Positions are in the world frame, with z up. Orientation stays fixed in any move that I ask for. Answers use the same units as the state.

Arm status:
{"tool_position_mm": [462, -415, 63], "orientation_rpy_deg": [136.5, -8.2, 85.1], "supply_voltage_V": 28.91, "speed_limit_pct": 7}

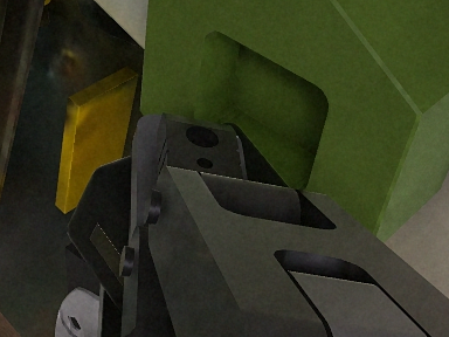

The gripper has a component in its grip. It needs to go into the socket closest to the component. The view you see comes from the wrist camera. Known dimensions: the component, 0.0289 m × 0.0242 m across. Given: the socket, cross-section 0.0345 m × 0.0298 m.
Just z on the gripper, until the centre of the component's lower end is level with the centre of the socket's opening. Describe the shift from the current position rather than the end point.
[0, 0, -7]
